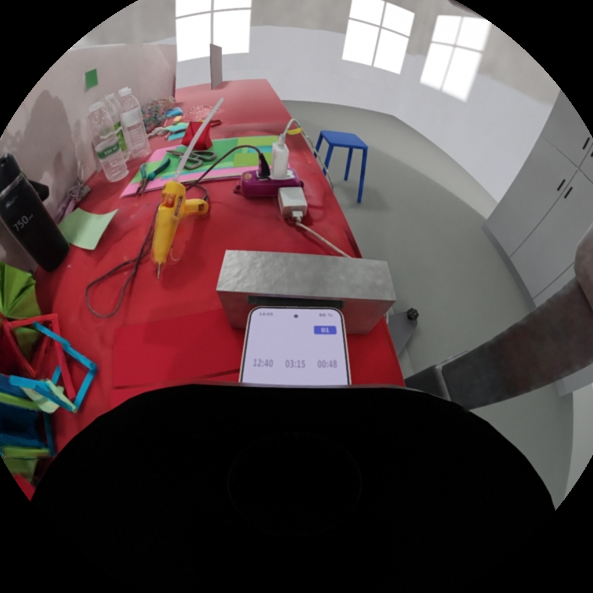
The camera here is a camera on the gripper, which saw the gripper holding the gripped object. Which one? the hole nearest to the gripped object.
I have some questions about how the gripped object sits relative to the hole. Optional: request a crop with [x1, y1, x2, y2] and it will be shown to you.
[190, 240, 390, 440]
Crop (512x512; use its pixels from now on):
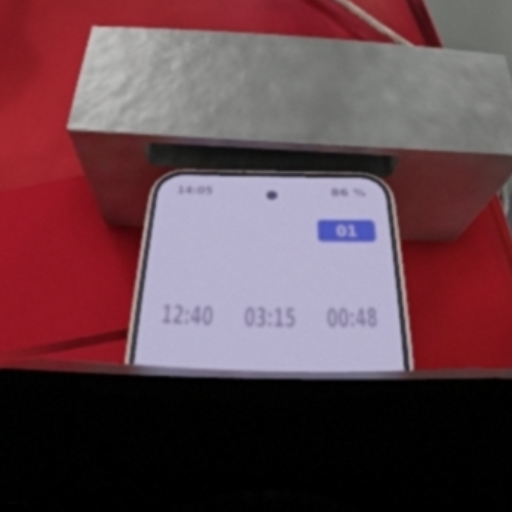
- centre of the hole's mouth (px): (272, 161)
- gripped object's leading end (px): (272, 178)
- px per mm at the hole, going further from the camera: 1.5
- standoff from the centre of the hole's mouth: 5 mm
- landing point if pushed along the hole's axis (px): (272, 166)
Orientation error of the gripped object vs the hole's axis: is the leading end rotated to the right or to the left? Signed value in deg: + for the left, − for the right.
0.1
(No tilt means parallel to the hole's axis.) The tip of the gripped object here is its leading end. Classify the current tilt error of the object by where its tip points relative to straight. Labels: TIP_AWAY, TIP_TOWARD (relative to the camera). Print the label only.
TIP_AWAY
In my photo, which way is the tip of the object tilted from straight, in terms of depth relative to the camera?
Away from the camera
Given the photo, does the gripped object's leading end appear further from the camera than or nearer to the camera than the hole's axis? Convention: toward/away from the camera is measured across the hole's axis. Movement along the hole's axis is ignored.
further
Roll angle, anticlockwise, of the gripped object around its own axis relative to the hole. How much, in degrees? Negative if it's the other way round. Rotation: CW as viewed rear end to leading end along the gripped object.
4.0
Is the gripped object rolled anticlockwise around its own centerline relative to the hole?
yes
